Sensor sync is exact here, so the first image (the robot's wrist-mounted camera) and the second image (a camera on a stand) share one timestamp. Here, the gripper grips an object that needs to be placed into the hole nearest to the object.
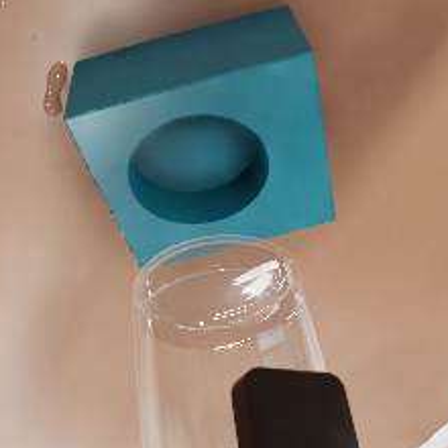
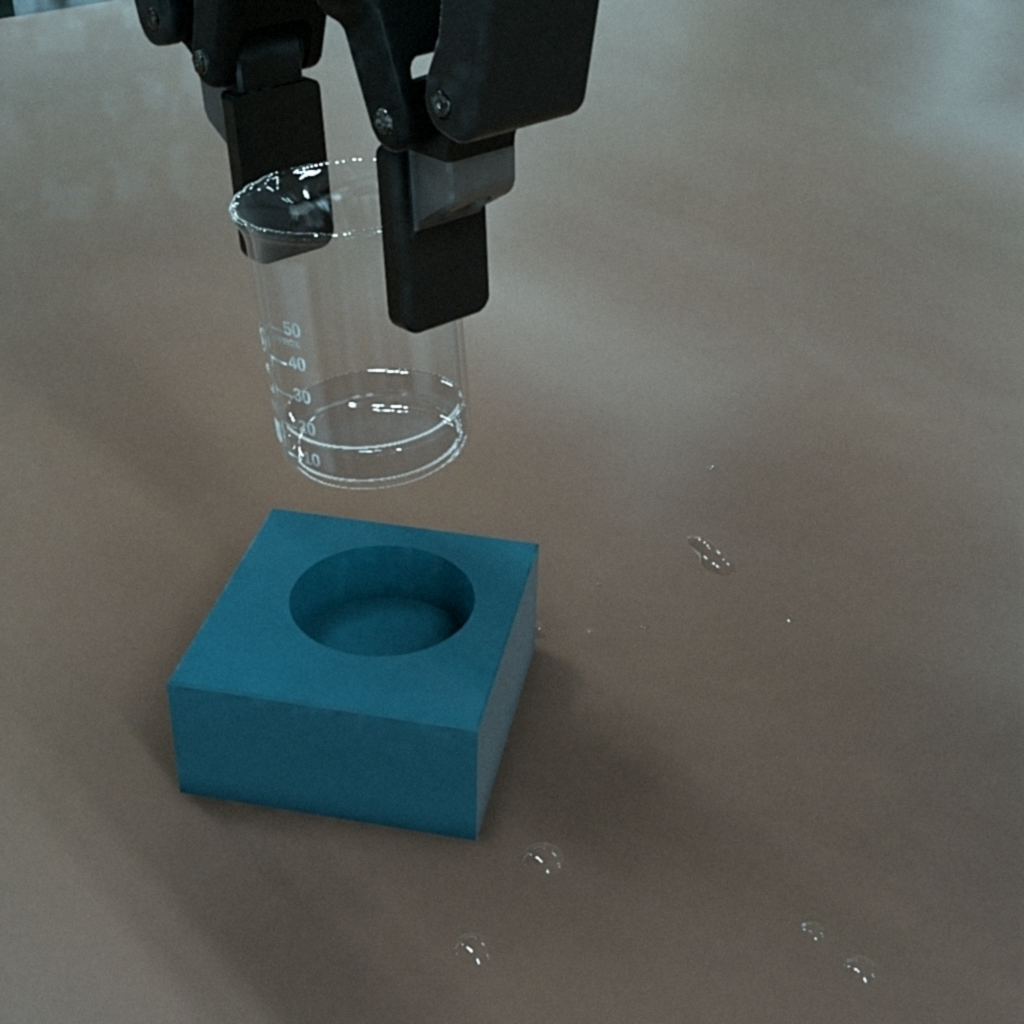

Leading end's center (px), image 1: (215, 277)
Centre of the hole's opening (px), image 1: (199, 174)
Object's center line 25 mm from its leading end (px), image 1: (229, 365)
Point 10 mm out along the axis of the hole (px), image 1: (202, 195)
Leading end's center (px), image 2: (378, 451)
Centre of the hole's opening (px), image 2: (382, 598)
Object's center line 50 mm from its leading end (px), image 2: (351, 241)
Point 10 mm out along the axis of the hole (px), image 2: (381, 564)
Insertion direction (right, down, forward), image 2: [-0.02, 0.83, 0.55]
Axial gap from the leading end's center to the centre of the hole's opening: 41 mm
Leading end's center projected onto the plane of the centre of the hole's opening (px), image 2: (382, 598)
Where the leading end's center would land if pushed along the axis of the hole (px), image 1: (199, 174)
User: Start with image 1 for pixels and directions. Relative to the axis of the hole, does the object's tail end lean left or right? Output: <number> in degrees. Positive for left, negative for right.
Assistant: 1
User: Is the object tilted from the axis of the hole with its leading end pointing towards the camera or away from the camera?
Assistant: Towards
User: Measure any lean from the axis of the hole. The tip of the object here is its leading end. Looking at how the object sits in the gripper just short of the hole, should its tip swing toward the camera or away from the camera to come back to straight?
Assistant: Its tip should swing 6° away from the camera.
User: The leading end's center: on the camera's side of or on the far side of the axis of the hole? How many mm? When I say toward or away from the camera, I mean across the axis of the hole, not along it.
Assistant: 0 mm
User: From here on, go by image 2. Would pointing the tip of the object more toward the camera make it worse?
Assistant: Yes
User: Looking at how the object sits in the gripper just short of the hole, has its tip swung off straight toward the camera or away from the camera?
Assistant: Its tip has swung 3° toward the camera.
